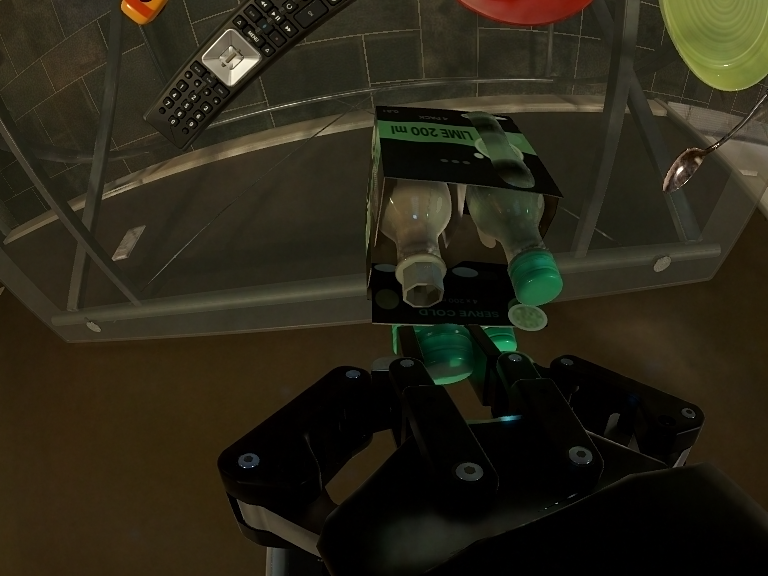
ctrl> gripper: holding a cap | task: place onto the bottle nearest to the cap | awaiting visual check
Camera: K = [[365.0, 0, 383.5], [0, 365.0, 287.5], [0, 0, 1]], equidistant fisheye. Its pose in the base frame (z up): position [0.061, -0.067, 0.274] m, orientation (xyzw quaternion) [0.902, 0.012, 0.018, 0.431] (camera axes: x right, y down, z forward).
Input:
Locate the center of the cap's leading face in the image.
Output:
(441, 338)
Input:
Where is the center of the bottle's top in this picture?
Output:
(423, 295)
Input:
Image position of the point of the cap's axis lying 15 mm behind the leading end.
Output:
(444, 369)
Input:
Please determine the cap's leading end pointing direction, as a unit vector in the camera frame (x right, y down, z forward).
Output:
[-0.03, -0.79, 0.62]
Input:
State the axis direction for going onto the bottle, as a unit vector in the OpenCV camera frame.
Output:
[-0.02, -0.78, 0.63]
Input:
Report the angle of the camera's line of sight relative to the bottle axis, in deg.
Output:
53 degrees
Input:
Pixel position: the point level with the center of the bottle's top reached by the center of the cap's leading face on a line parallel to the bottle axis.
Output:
(434, 290)
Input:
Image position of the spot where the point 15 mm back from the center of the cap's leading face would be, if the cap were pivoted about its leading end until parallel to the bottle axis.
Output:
(444, 369)
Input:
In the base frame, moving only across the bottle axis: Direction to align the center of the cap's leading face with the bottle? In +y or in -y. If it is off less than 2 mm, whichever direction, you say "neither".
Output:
-y
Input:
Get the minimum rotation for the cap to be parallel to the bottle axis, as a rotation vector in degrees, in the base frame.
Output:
[-1, 0, 0]
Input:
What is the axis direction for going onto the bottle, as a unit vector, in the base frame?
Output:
[0.00, 0.00, -1.00]
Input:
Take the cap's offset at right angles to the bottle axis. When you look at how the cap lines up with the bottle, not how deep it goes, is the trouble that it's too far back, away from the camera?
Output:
No
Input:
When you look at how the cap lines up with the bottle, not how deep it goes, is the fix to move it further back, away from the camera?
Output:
Yes
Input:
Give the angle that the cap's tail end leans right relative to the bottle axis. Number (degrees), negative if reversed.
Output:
0
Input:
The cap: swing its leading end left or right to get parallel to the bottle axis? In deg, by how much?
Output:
0 degrees
